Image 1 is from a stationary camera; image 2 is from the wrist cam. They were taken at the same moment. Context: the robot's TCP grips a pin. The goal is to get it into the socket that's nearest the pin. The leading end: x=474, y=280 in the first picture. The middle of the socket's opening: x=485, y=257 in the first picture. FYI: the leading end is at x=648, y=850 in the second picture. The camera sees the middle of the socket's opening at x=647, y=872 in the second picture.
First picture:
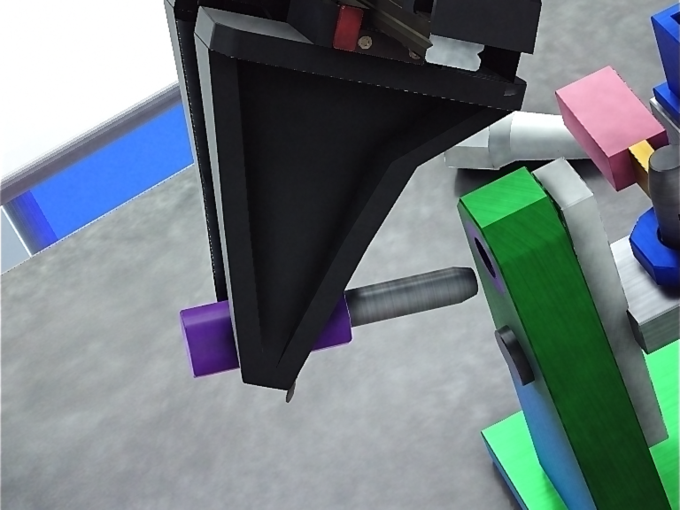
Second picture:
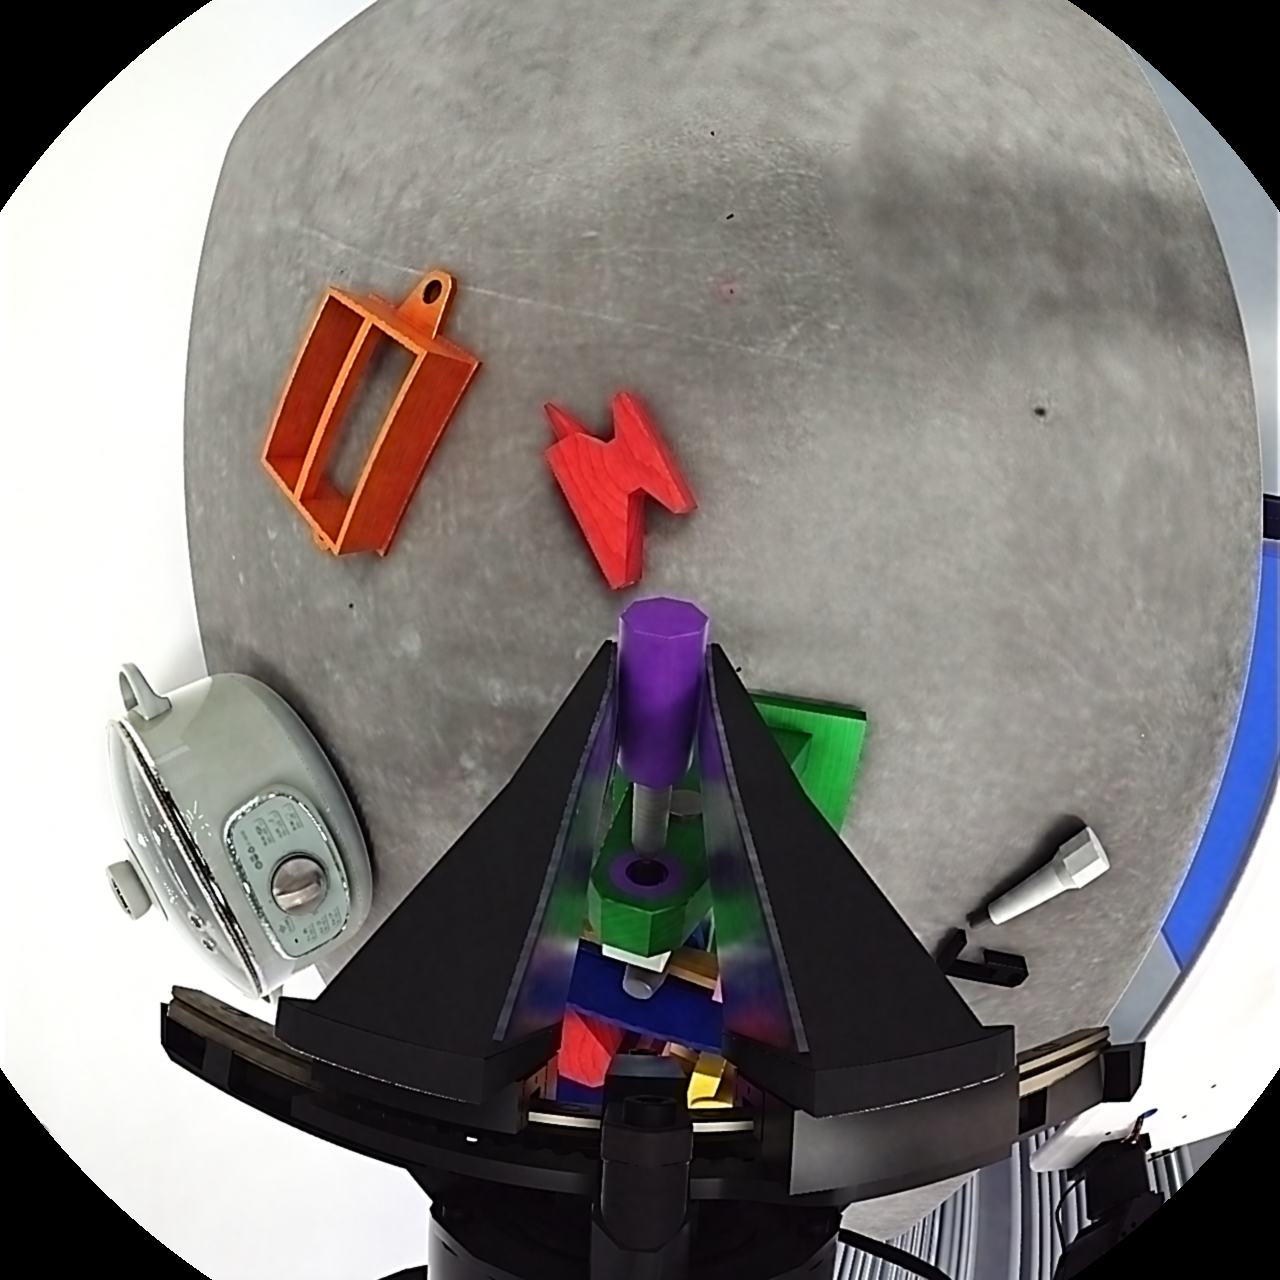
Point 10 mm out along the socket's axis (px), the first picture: x=444, y=279
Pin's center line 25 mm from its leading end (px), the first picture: x=361, y=305
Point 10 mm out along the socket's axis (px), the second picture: x=649, y=839
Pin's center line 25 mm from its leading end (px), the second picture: x=653, y=778
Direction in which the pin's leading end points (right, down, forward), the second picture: [-0.04, 0.86, 0.50]
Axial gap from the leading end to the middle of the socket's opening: 4 mm
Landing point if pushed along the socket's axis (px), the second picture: x=647, y=863
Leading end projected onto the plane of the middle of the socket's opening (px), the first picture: x=492, y=271
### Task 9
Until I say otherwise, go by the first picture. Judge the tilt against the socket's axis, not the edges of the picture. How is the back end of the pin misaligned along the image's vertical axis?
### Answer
Tilted up
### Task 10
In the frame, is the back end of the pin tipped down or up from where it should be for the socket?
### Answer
up
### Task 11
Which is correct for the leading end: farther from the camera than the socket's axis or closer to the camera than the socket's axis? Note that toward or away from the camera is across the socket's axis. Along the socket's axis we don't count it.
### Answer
Farther
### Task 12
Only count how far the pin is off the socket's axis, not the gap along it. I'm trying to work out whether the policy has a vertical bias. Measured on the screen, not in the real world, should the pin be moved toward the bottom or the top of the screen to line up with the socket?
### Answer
Top
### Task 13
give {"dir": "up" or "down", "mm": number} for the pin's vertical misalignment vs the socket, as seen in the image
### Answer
{"dir": "down", "mm": 3}
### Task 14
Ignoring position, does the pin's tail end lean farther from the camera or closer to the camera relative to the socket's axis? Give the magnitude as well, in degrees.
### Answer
6° closer
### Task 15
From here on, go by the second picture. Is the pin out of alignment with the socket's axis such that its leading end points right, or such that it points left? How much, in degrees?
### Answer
1° left
